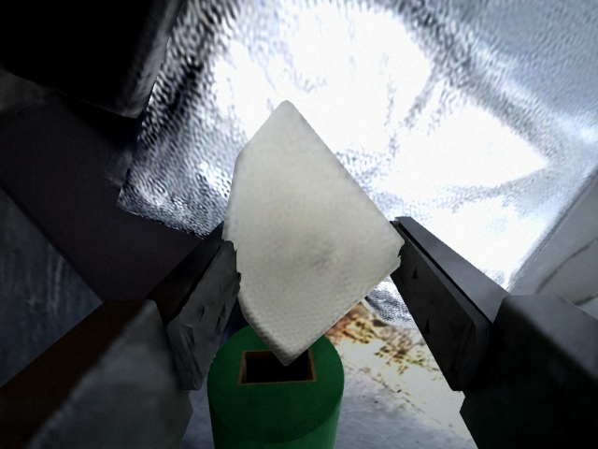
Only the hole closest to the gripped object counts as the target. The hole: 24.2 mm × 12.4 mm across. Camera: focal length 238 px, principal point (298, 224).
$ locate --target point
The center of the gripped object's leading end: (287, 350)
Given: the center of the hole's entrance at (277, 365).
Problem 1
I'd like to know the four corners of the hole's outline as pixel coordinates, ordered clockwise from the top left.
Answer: (245, 351), (308, 349), (313, 379), (240, 383)
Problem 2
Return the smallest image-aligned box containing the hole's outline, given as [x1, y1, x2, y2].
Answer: [240, 349, 313, 383]
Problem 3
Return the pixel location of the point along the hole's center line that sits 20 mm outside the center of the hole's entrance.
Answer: (278, 320)
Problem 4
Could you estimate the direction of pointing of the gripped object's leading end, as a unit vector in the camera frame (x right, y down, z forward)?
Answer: [-0.05, 0.91, 0.40]
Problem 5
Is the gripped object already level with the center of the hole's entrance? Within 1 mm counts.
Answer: No
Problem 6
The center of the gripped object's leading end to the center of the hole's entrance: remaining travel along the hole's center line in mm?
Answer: 7 mm
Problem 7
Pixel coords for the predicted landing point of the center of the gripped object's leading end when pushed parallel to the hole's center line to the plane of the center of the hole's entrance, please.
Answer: (286, 366)
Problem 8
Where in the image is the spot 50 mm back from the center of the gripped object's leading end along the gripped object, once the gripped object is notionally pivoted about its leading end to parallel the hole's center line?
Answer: (291, 214)
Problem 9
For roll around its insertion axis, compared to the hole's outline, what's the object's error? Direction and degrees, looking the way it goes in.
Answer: Clockwise 7°
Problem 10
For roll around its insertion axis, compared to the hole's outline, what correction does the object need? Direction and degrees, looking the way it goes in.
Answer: Counterclockwise 7°
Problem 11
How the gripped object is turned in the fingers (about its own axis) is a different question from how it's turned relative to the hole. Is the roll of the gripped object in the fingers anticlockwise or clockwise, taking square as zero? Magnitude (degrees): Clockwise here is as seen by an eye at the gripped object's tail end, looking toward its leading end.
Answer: 0 deg
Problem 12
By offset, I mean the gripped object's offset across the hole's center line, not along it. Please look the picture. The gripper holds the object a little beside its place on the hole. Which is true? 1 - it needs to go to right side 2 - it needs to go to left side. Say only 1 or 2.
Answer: 2
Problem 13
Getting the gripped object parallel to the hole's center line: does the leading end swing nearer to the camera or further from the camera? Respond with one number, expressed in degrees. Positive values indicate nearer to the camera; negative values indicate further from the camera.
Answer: +3
